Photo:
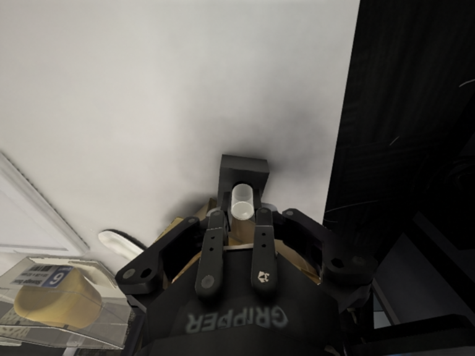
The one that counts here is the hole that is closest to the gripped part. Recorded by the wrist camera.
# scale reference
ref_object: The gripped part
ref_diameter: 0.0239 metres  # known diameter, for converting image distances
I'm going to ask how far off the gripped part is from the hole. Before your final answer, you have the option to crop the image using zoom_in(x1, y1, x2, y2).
zoom_in(200, 160, 300, 260)
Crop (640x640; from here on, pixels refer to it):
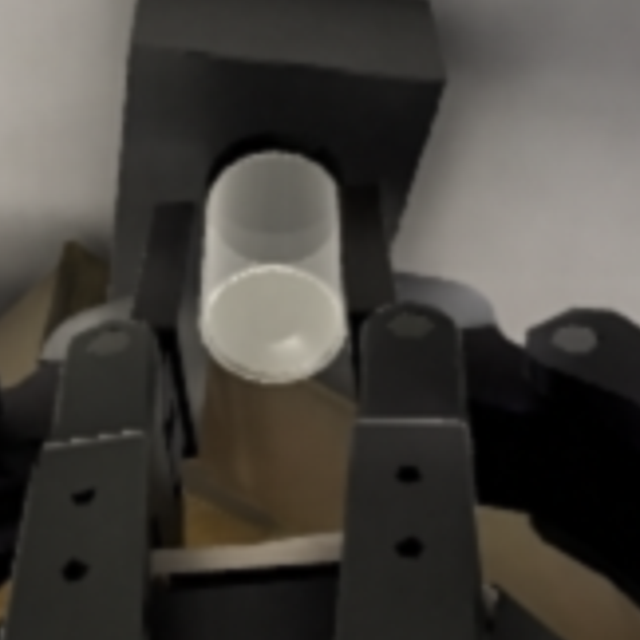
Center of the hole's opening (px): (275, 185)
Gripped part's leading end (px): (274, 211)
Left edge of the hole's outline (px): (206, 186)
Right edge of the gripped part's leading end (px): (343, 211)
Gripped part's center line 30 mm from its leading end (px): (273, 314)
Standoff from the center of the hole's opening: 4.8 mm
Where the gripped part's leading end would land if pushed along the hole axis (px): (274, 193)
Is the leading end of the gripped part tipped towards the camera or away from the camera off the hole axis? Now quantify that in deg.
Away, 14°
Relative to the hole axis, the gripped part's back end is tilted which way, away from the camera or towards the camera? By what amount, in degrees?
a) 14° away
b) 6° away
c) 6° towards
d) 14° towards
d
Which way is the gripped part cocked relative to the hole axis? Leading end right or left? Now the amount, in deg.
Right, 1°
